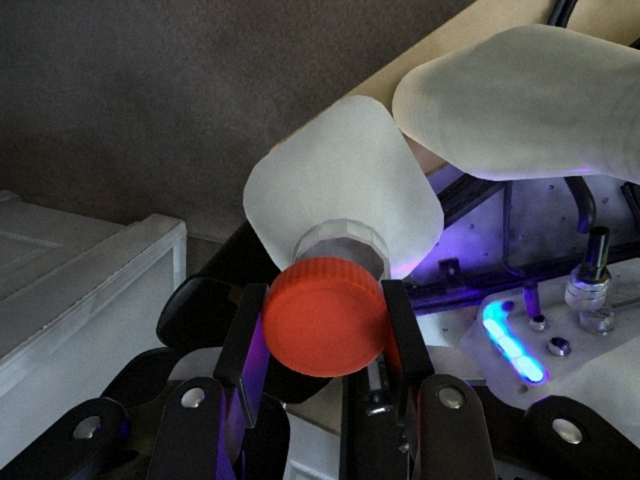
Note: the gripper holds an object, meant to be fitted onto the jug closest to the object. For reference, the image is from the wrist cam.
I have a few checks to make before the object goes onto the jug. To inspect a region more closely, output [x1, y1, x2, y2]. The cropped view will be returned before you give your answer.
[210, 180, 450, 420]
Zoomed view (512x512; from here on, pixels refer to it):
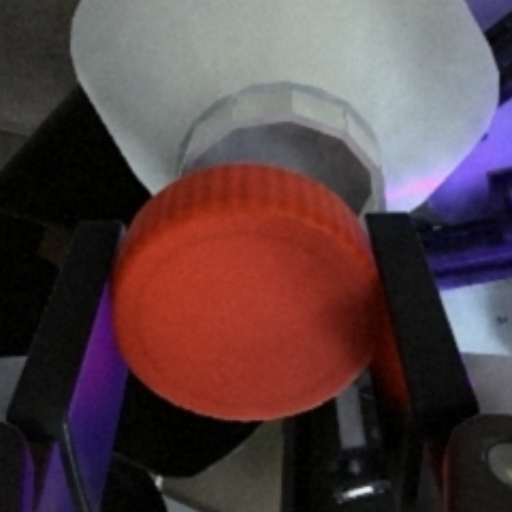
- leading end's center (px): (246, 269)
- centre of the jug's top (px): (279, 211)
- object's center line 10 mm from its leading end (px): (245, 311)
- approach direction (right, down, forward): [0.08, -0.43, 0.90]
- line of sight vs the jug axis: 33°
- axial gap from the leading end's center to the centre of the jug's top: 3 mm
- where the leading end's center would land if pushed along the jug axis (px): (247, 256)
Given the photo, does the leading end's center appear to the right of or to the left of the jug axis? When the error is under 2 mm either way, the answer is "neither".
left
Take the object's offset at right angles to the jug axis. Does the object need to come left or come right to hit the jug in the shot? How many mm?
Right, 5 mm
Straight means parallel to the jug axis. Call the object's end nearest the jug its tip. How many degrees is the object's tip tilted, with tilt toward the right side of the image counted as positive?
-3°
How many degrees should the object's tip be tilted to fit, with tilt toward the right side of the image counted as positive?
3°
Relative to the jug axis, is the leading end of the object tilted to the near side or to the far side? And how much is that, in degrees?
1° to the far side
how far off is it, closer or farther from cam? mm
farther, 9 mm
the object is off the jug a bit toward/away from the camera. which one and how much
away, 9 mm
